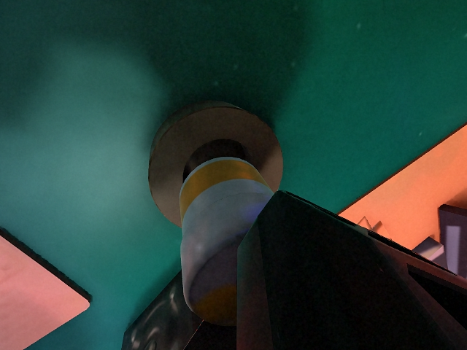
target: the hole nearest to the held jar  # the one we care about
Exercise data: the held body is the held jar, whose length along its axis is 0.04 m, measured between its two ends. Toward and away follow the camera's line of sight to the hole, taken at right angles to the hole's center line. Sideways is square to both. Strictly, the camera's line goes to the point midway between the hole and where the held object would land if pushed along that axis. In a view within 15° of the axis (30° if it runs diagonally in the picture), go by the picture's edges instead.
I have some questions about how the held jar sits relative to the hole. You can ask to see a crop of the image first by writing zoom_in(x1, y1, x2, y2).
zoom_in(120, 110, 320, 310)
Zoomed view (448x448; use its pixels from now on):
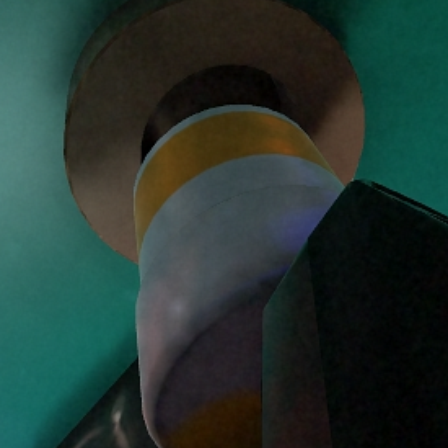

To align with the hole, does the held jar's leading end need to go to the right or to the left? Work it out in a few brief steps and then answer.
Leading end at x=227, y=188, hole at x=226, y=149
Gap along the axis ≈ 14.8 mm
Pushed straight in, it lands at x=209, y=153
Its miss has a component of 16.0 px to the left
Scale that way ≈ 5.31 px/mm
Offset = 16.0 / 5.31 = 3.0 mm
Final answer: right

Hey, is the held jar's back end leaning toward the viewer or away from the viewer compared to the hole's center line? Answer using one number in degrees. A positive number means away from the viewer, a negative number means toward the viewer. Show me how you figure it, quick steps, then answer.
If it were straight, the held jar would be seen about 30° from end-on
It's seen about 36° from end-on
Its back end leans 36 - 30 = 6° away from the viewer, so its leading end points toward the viewer
Final answer: 6

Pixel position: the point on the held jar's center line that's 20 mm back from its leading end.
x=257, y=270

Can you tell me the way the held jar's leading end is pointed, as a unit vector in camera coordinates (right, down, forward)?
[-0.24, -0.48, 0.84]

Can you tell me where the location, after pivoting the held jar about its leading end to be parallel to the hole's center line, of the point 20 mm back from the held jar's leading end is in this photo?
x=263, y=254
